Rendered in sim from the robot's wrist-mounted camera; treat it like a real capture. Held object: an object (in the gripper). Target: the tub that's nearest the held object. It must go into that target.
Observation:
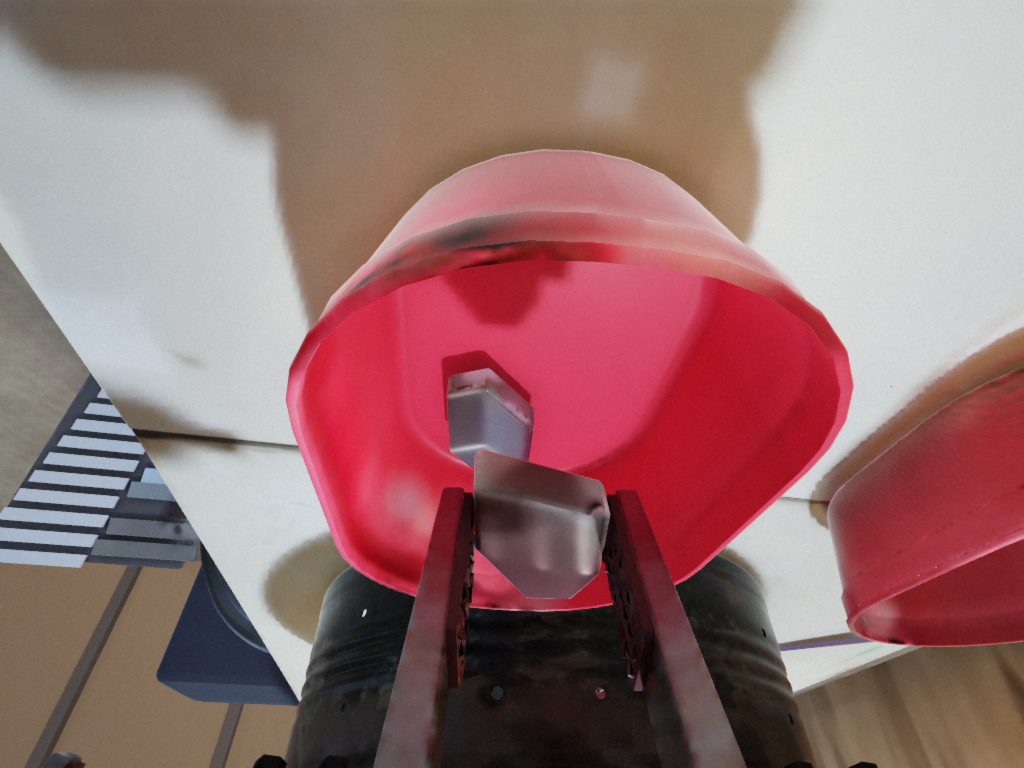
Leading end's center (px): (538,512)
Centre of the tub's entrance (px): (538,514)
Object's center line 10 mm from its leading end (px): (539,545)
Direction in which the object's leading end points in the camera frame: [0.02, -0.62, 0.78]
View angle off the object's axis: 53°
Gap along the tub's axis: 10.7 mm
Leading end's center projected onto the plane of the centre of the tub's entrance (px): (537,477)

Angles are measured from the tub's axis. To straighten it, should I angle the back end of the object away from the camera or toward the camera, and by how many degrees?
Away from the camera, 11 degrees

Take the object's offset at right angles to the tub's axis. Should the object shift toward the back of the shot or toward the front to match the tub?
Toward the back

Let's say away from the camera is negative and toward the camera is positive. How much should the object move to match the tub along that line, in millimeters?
-22.9 mm
